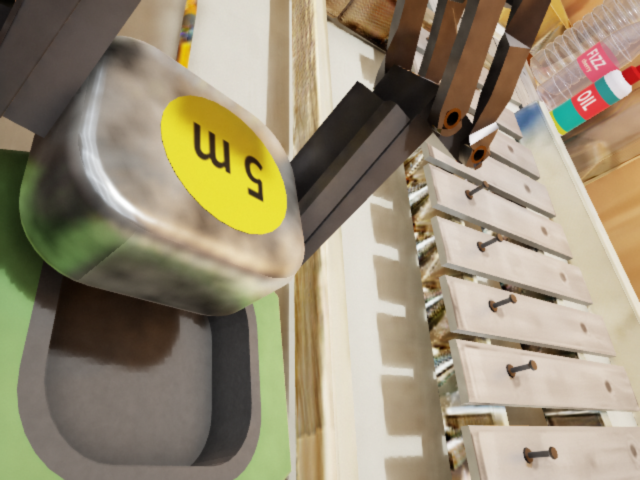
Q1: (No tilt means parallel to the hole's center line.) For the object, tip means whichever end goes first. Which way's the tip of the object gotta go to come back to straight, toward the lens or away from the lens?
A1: Toward

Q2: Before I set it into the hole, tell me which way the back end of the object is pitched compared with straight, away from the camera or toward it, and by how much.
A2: Toward the camera by 7°

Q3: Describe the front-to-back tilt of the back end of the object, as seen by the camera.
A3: Leaning toward the camera

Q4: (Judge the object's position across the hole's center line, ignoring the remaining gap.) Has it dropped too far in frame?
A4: No

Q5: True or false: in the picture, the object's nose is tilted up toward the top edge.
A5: False

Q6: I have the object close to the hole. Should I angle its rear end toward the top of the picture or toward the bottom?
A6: Bottom
